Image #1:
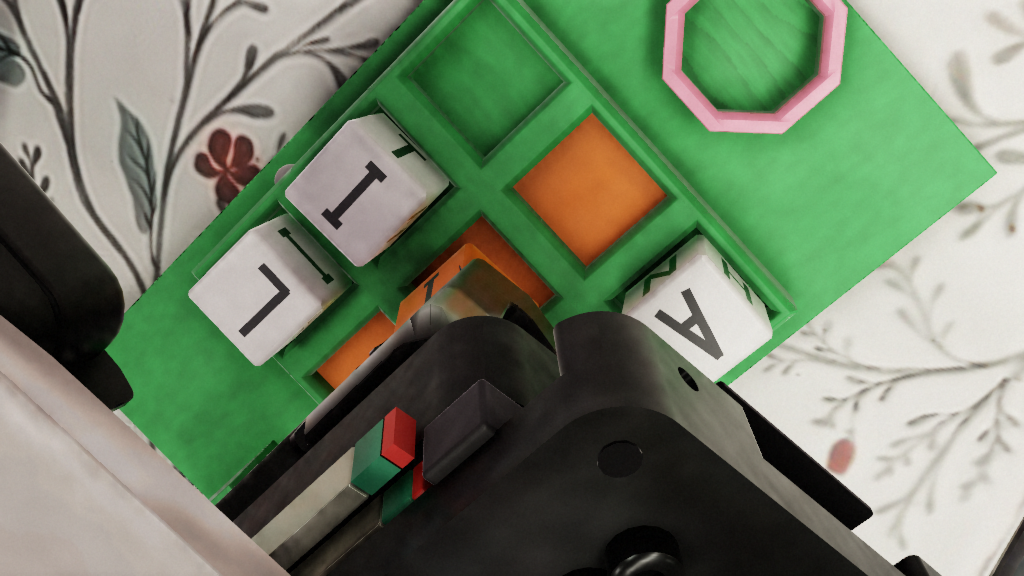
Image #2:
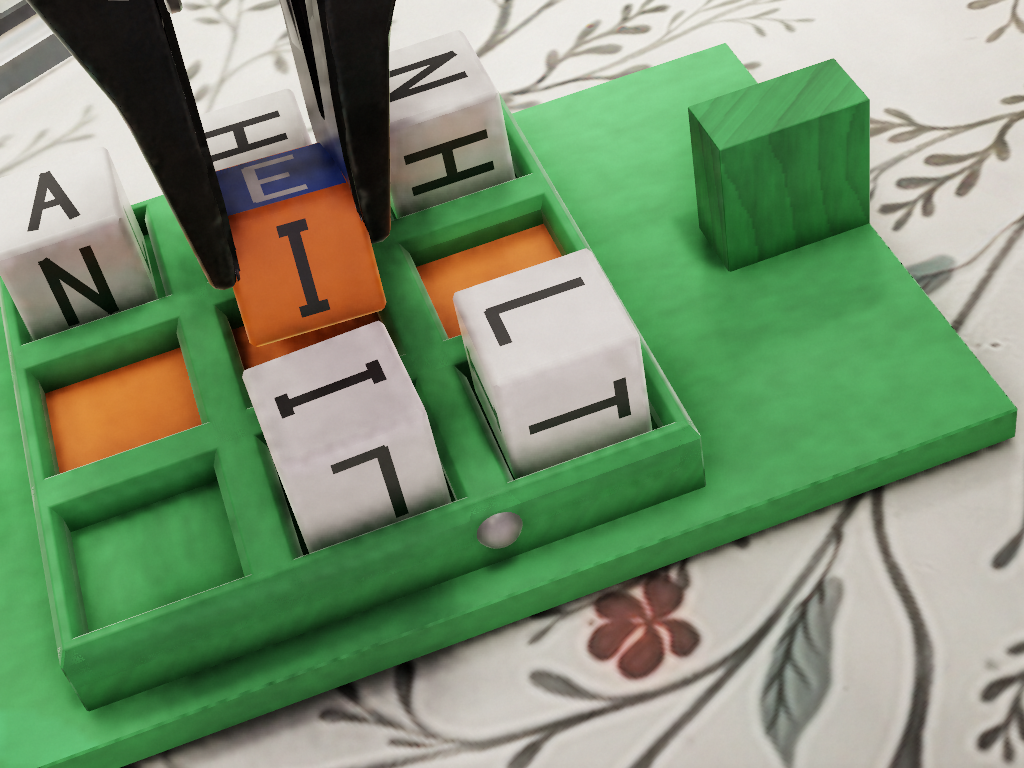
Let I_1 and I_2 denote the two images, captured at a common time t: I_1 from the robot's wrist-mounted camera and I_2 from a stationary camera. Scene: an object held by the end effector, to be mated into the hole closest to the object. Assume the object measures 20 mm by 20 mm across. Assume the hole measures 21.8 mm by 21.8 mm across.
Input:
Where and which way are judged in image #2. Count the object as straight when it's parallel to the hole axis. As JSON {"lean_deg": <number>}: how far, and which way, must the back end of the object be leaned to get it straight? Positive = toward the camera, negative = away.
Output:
{"lean_deg": 15}

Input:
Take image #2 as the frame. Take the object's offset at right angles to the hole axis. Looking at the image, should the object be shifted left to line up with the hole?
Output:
Yes

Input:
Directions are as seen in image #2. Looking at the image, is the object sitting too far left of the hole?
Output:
No

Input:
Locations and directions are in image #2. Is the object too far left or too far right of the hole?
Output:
right
